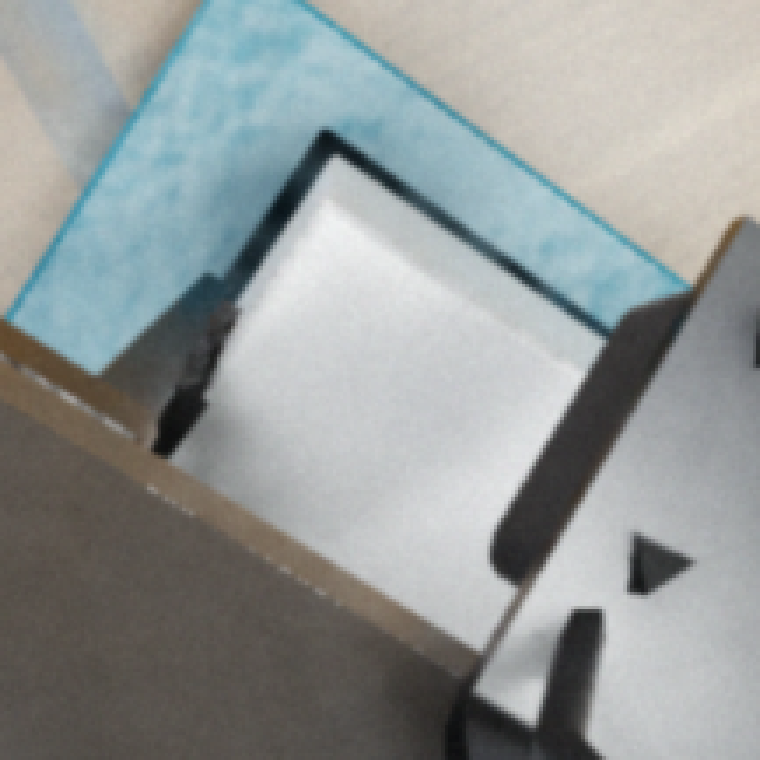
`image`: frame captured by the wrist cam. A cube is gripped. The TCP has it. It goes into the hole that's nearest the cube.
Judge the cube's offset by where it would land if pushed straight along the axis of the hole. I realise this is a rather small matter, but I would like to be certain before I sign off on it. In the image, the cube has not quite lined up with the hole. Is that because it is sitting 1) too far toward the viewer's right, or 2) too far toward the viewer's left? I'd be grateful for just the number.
1
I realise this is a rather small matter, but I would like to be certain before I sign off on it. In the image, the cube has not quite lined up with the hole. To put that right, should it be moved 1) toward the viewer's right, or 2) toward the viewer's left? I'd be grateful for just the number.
2
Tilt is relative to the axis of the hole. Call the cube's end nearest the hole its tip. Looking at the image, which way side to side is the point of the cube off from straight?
Right
